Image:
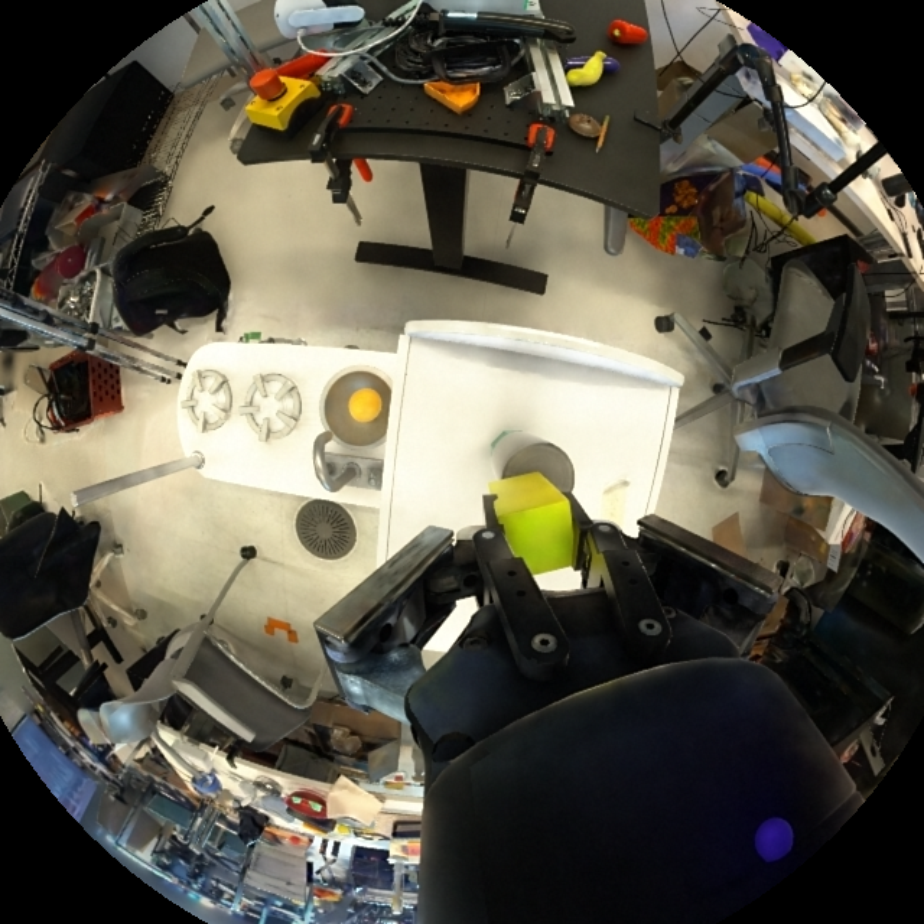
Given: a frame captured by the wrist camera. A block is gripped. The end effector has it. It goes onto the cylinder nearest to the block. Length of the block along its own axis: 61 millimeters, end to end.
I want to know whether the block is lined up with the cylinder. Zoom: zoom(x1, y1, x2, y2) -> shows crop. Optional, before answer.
zoom(410, 370, 650, 610)
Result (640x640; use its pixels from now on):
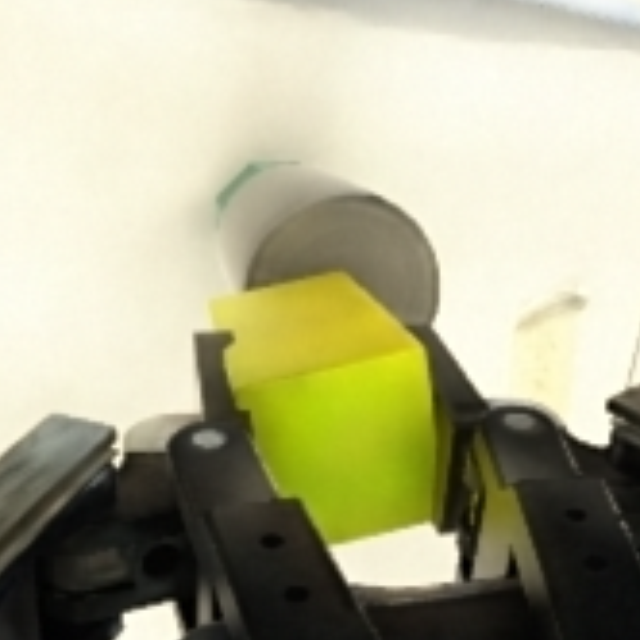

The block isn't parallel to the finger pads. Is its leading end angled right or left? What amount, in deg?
0°

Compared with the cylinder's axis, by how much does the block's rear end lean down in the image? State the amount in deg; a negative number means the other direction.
-2

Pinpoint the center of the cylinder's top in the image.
(346, 296)

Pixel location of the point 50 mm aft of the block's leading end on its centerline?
(333, 434)

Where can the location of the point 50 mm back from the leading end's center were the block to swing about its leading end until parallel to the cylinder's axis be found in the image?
(339, 444)

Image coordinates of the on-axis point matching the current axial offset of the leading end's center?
(349, 301)

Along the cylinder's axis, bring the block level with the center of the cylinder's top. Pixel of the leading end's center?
(285, 346)

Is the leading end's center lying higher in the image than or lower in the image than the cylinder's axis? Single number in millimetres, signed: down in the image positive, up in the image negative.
10.9

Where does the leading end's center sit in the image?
(288, 351)

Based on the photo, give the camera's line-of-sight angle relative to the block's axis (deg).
18°

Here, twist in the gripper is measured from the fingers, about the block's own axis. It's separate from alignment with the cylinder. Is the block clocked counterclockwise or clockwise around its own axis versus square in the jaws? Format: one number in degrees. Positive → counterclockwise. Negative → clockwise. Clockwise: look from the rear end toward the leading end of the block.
11

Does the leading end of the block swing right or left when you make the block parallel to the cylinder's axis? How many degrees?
left, 1°
